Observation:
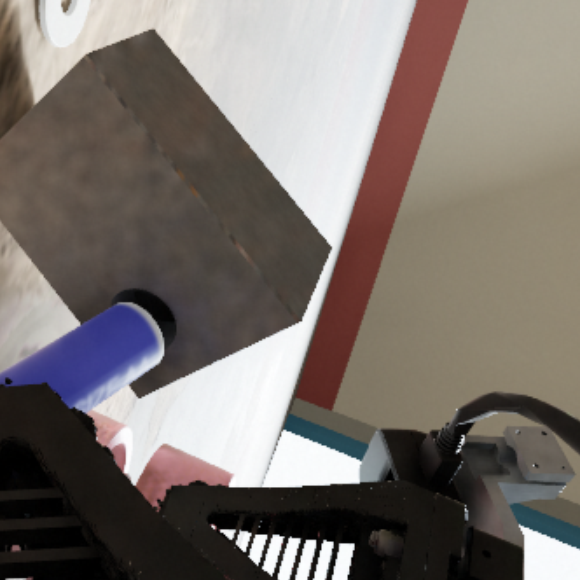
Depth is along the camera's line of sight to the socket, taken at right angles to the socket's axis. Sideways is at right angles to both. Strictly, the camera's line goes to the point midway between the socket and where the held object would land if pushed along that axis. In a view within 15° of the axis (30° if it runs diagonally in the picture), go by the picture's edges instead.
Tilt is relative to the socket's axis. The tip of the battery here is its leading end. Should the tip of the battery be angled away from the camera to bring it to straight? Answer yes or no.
yes
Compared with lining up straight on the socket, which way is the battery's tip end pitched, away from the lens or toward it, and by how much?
Toward the lens, 12.4°
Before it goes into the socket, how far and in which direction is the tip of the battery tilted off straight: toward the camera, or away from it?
12.4° toward the camera
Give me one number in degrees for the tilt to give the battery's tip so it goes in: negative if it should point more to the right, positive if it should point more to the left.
+14.7°
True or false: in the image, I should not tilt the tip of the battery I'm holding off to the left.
False
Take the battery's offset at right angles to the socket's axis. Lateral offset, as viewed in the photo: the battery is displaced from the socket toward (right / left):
Right
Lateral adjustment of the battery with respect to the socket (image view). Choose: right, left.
Left
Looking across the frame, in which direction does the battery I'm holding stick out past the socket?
To the right.
